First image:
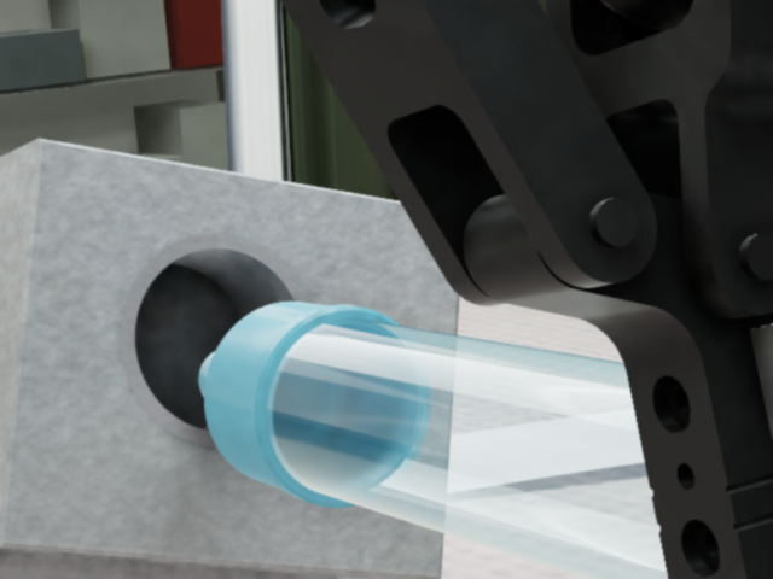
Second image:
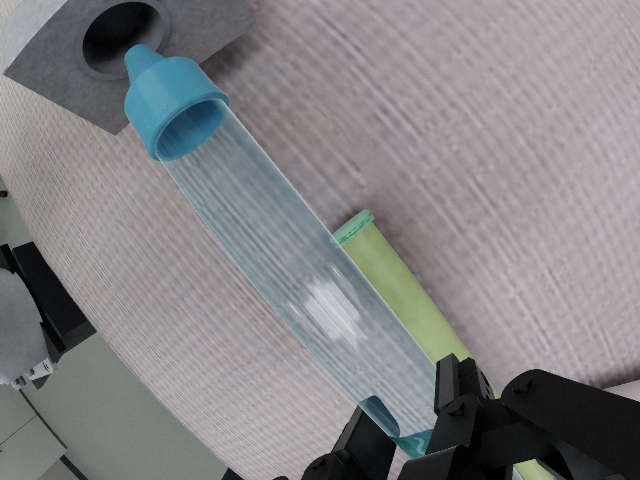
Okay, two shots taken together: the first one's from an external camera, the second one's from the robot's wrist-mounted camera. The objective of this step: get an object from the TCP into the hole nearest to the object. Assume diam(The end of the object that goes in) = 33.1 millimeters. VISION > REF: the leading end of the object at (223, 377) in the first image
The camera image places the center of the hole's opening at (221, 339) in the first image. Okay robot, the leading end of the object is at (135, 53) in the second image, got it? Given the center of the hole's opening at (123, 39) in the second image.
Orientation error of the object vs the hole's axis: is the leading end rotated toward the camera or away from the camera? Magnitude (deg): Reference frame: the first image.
1° toward
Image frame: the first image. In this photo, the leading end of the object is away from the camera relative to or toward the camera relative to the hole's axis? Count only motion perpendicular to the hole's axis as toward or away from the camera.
toward
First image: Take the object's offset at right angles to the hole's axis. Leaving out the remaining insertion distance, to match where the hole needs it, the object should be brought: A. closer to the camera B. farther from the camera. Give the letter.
B
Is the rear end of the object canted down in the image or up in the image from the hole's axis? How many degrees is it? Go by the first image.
10° down
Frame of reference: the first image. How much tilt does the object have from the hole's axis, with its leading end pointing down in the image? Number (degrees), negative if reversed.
-10
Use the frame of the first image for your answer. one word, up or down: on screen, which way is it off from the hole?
down
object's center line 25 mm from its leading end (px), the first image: (284, 392)
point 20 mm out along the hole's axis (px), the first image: (264, 330)
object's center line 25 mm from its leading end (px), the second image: (161, 89)
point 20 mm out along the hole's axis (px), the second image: (136, 65)
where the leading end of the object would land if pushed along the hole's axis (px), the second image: (133, 49)
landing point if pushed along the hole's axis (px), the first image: (216, 378)
